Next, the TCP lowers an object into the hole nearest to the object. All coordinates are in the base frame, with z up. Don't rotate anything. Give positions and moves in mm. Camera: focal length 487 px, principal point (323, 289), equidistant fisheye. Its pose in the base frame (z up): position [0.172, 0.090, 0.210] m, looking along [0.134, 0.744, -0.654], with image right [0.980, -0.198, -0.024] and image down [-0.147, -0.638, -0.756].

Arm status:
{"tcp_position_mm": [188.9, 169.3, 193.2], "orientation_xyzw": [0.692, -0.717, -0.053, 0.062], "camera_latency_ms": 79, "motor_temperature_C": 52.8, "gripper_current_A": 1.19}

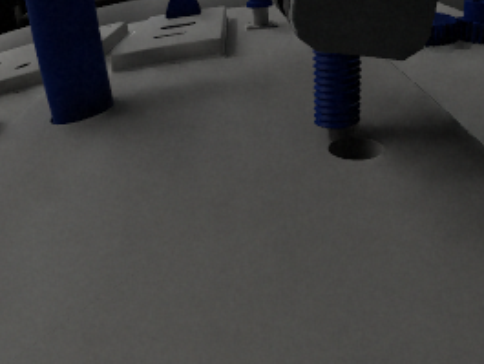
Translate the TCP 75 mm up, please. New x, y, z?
[188.9, 169.3, 268.2]
